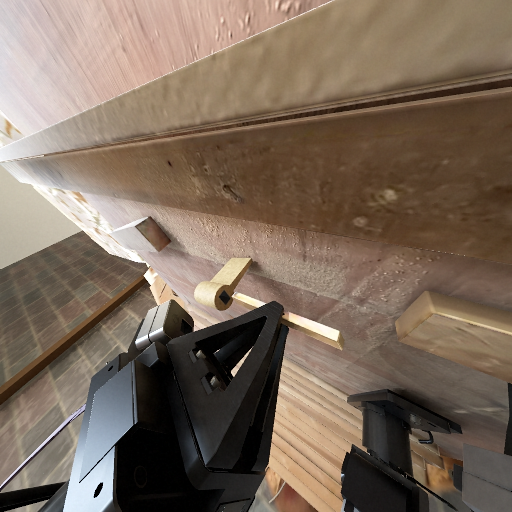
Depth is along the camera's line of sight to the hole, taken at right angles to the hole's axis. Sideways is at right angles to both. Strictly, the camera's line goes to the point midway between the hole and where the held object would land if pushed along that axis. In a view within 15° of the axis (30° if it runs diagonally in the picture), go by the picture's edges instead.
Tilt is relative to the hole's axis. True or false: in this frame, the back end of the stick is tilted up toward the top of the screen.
False

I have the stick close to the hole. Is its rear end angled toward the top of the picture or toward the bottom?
Bottom

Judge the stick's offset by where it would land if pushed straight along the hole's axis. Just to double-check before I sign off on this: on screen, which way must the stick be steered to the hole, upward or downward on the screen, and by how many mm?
Downward, 3.0 mm

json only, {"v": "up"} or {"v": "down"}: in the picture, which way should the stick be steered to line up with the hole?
{"v": "down"}

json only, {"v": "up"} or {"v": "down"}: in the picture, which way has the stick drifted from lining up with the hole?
{"v": "up"}
